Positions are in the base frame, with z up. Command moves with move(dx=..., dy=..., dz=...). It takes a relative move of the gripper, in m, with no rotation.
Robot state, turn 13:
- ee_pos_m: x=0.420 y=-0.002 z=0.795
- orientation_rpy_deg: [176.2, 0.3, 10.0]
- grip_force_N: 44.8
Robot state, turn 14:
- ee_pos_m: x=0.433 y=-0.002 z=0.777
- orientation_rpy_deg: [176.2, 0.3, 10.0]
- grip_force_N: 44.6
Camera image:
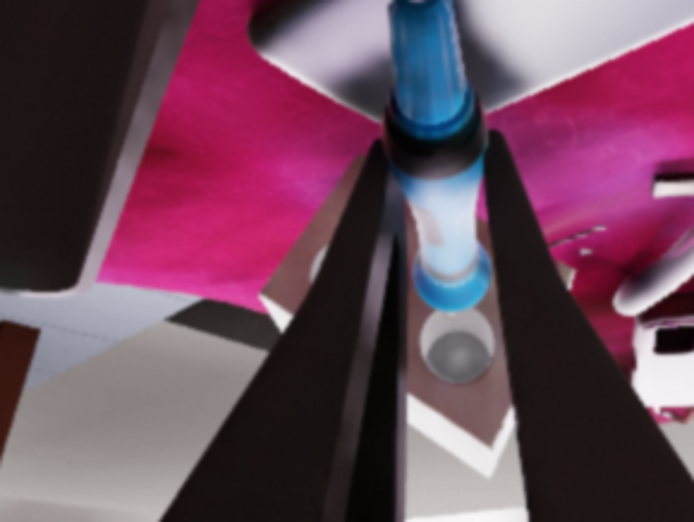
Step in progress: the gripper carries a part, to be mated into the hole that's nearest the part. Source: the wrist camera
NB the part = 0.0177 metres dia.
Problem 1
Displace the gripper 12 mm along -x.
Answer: move(dx=-0.012, dy=0.000, dz=0.000)
